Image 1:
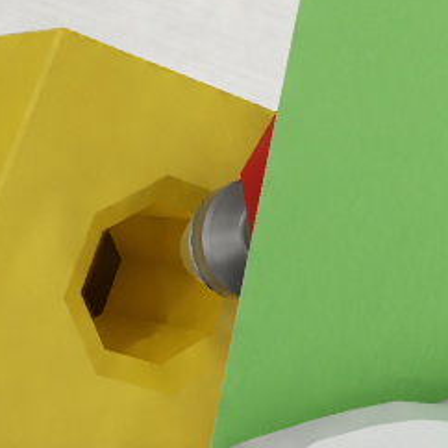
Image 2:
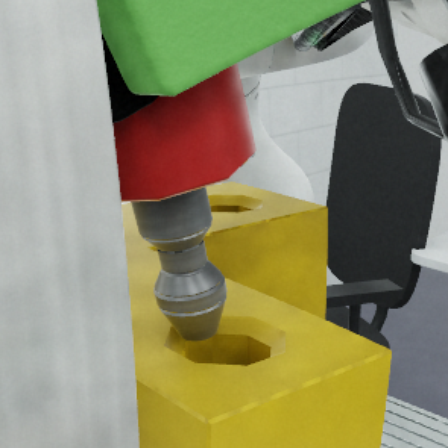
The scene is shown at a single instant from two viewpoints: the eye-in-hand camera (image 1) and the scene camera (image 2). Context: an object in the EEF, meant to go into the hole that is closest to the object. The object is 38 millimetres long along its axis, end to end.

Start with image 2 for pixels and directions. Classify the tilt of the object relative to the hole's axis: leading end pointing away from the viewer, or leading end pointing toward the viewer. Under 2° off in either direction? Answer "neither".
Away
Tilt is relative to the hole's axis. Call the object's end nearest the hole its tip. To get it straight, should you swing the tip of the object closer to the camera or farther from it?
closer
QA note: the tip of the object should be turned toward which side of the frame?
Left
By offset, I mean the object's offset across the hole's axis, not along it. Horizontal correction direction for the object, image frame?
right
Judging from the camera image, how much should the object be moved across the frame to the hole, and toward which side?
2.7 mm toward the right
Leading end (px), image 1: (205,248)
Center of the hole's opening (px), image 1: (169,284)
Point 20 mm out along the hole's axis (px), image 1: (340,308)
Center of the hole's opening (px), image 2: (226,338)
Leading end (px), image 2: (199,333)
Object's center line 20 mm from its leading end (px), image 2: (154,140)
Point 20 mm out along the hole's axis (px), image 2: (218,139)
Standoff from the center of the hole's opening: 0.8 mm
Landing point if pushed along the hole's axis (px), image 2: (199,341)
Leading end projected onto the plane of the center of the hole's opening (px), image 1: (199,247)
